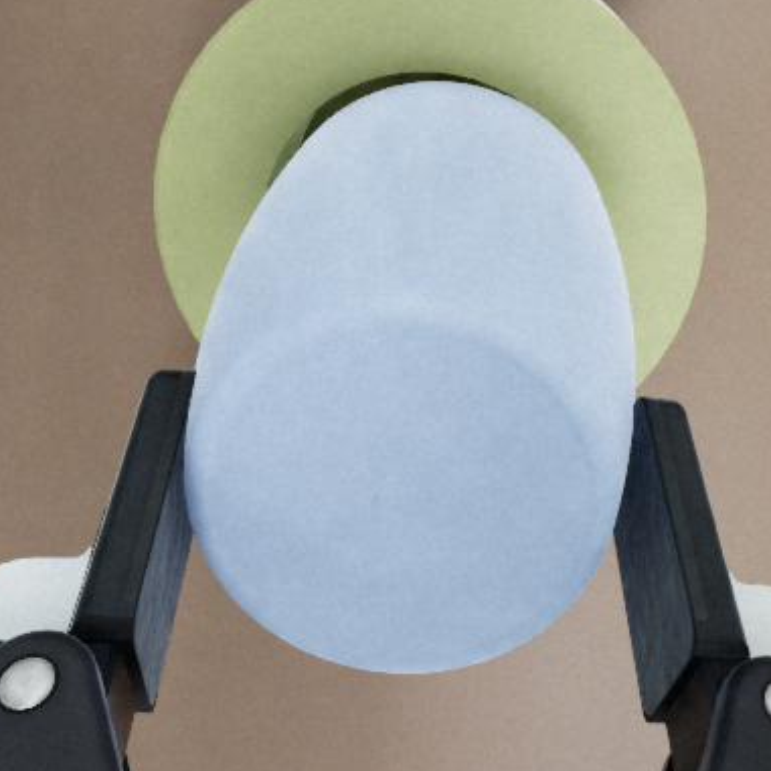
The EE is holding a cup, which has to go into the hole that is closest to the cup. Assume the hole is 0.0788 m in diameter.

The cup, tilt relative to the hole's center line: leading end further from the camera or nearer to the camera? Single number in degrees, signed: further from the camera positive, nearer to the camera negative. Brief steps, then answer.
If it were straight, the cup would be seen about 22° from end-on
It's seen about 17° from end-on
Its rear end leans 22 - 17 = 5° nearer to the camera, so its leading end points further from the camera
Answer: 5
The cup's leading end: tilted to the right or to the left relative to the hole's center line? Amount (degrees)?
Left, 1°
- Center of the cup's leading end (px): (439, 254)
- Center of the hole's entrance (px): (427, 240)
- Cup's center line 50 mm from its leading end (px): (426, 335)
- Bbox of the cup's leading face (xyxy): [270, 81, 607, 405]
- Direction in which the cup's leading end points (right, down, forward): [0.02, -0.35, 0.94]
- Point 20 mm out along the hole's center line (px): (419, 272)
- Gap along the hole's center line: 7.0 mm
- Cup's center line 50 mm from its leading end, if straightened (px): (418, 354)
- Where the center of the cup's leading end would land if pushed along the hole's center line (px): (441, 243)
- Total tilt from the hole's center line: 5°
